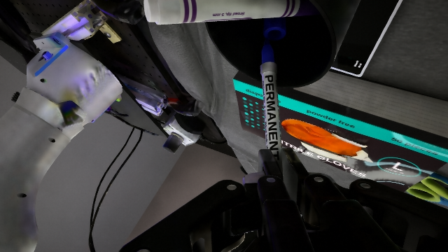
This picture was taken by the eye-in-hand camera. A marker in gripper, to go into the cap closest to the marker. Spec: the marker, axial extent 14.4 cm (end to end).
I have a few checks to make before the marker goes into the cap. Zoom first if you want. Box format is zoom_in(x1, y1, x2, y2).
zoom_in(230, 10, 330, 110)
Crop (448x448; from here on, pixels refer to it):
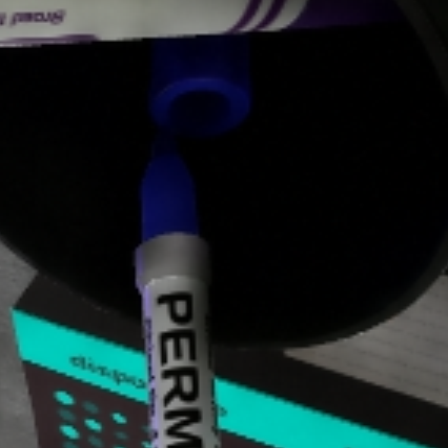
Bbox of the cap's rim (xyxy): [169, 90, 229, 127]
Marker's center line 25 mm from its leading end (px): (172, 264)
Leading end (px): (163, 128)
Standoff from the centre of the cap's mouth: 1.7 mm
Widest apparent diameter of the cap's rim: 61 px
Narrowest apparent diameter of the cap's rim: 36 px
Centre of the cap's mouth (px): (199, 109)
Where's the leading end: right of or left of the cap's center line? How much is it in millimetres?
5.7 mm left
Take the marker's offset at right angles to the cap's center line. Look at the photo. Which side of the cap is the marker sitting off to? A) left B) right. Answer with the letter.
A
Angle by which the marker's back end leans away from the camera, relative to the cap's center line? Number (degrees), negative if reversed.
0
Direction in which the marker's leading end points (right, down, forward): [-0.01, -0.95, 0.31]
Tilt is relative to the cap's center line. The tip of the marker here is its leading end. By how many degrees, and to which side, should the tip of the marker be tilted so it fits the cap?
4° to the right
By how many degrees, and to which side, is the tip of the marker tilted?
4° to the left
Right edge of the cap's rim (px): (230, 108)
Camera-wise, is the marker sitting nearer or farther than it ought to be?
farther
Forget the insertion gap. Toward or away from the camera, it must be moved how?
Toward the camera
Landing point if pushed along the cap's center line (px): (163, 118)
